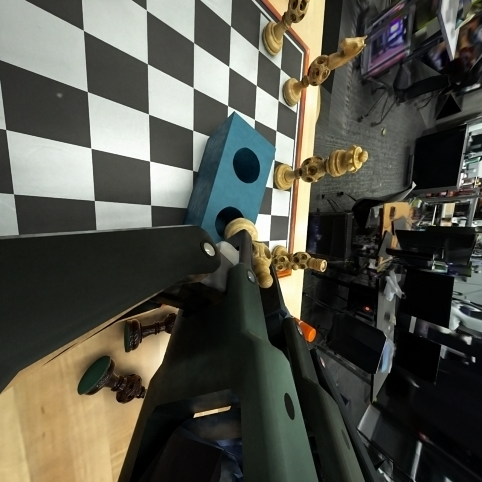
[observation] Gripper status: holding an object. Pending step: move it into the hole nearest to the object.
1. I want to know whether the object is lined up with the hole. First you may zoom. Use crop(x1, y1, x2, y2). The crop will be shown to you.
crop(190, 170, 350, 330)
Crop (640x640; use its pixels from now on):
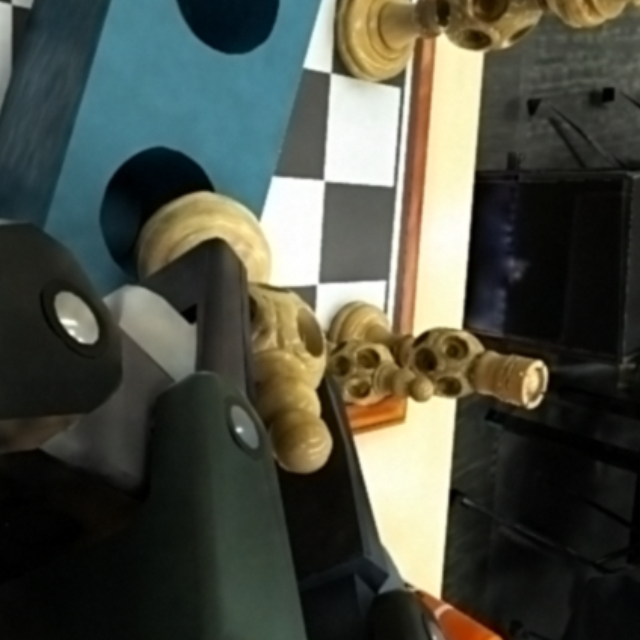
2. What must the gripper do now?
Swing the object's back end 16 degrees toward the top of the picture and 22 degrees away from the viewer, pivoting on its leading end. Move the object 7.7 mm toward the top of the picture and 5.6 mm toward the viewer. Then push it straight in.
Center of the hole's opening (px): (162, 216)
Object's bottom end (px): (200, 257)
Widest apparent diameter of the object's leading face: 135 px
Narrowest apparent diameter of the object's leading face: 123 px
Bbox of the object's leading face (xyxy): [132, 190, 265, 317]
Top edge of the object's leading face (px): (211, 190)
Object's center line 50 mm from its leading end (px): (264, 375)
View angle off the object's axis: 22 degrees
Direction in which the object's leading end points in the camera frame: [-0.18, -0.37, 0.91]
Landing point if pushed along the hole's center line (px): (180, 254)
